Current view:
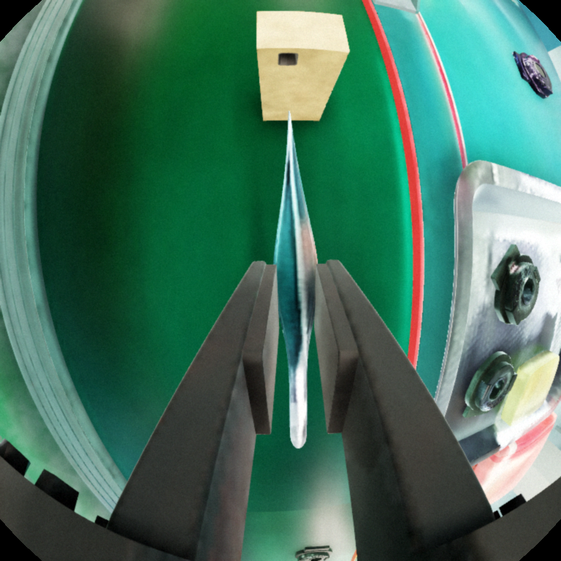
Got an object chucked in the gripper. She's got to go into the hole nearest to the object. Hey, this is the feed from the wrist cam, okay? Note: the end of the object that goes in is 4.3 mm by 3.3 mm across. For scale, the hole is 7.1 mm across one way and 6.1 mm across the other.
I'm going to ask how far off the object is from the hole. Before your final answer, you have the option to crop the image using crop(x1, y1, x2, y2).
crop(150, 0, 370, 220)
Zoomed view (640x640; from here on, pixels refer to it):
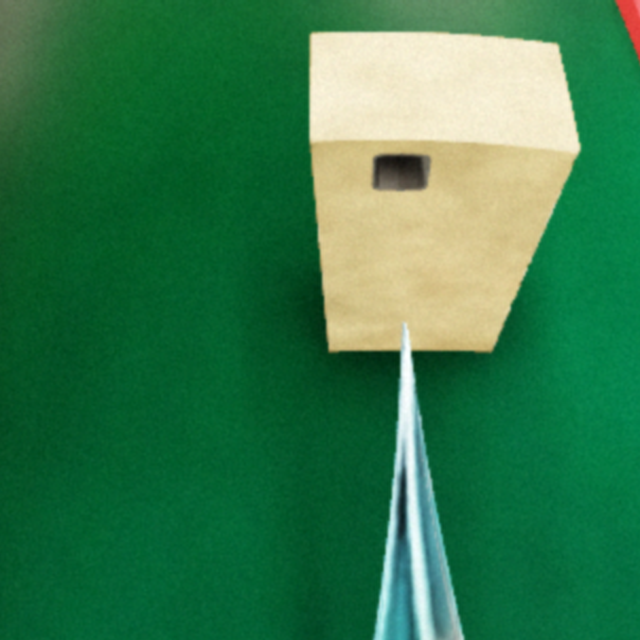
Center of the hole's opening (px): [400, 172]
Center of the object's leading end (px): [405, 328]
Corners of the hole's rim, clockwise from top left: [375, 155], [428, 156], [424, 189], [374, 189]
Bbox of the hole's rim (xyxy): [374, 155, 428, 189]
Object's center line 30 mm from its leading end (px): [417, 595]
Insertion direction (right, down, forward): [-0.03, -0.98, -0.18]
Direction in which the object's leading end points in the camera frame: [-0.04, -0.98, -0.21]
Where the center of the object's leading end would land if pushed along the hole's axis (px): [396, 165]
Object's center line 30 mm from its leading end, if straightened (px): [415, 594]

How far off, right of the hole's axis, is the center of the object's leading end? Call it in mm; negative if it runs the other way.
-0.4

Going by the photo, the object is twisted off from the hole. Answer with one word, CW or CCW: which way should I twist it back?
CW

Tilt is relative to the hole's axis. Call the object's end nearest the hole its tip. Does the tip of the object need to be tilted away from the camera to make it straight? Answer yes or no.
yes

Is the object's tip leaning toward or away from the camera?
It's leaning toward the camera.

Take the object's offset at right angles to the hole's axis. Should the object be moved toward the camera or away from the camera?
away from the camera

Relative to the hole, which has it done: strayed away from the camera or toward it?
toward
